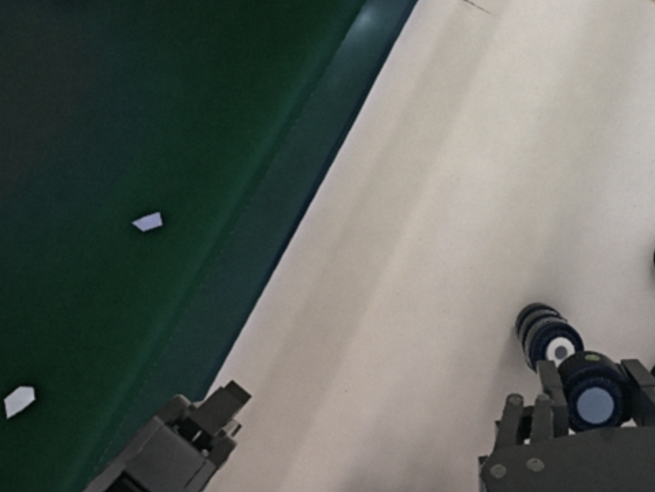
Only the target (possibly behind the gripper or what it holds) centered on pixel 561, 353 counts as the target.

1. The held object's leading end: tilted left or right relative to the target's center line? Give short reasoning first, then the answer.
Leading end at (589, 384)
10 mm back along its center line: (596, 401)
If it were straight, that would be at (599, 395)
The difference has a component of 3.1 px left
At about 2.46 px/mm, that's 3.1 / 2.46 = 1.3 mm
Its rear end leans asin(1.3 / 10) = 7° that way, so its leading end points right
=> Right
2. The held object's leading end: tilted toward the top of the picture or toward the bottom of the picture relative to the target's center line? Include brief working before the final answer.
Leading end at (589, 384)
10 mm back along its center line: (596, 401)
If it were straight, that would be at (599, 395)
The difference has a component of 6.2 px toward the bottom of the picture
At about 2.85 px/mm, that's 6.2 / 2.85 = 2.2 mm
Its rear end leans asin(2.2 / 10) = 13° that way, so its leading end points toward the top of the picture
=> Up
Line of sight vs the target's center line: 25°
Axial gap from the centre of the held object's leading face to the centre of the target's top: 36.8 mm
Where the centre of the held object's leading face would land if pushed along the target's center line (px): (561, 353)
